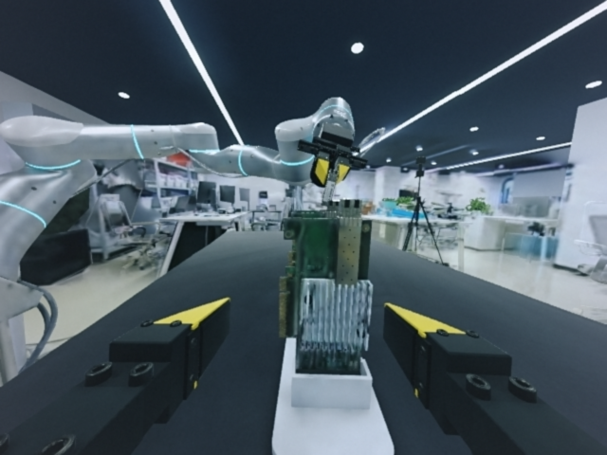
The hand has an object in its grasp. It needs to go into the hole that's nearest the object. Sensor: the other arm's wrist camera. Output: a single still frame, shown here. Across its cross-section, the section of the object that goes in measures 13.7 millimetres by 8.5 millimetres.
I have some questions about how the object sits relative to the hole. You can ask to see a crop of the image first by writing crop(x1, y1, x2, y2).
crop(270, 150, 370, 250)
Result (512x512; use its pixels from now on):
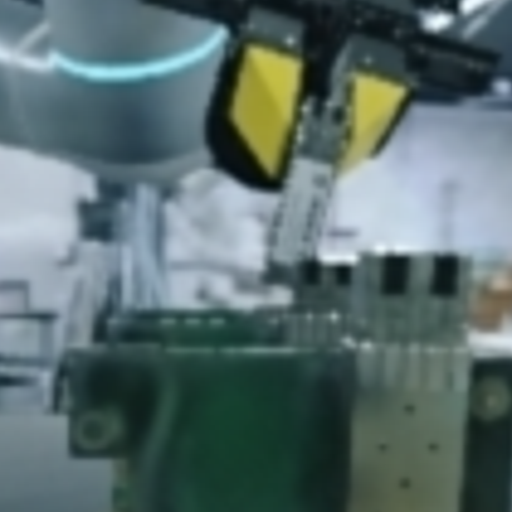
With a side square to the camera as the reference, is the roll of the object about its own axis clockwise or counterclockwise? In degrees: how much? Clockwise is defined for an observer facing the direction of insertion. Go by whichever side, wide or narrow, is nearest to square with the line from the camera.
Unclear from this view: probably between 2° clockwise and 46° counterclockwise. I'd look again from closer, or from another side.
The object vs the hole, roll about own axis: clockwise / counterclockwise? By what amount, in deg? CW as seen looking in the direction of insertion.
Can't tell exactly from this view: probably between 31° clockwise and 17° counterclockwise. I'd look again from closer, or from another side.
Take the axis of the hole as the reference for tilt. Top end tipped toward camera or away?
away
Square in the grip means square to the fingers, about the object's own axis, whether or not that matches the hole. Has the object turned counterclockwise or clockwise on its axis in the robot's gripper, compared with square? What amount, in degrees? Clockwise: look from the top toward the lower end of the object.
Unclear from this view: somewhere between 21° clockwise and 27° counterclockwise. I'd look again from closer, or from another side.
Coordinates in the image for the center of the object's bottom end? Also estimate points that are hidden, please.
(281, 289)
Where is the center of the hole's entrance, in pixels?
(283, 304)
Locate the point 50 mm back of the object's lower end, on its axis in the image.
(322, 129)
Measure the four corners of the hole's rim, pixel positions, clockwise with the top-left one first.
(257, 303), (305, 304), (309, 305), (260, 304)
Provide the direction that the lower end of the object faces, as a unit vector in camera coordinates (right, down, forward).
[-0.25, 0.96, -0.12]
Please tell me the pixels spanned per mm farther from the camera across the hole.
0.1
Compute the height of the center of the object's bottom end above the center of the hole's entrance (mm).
4 mm
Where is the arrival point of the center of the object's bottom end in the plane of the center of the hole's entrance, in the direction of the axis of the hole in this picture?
(281, 304)
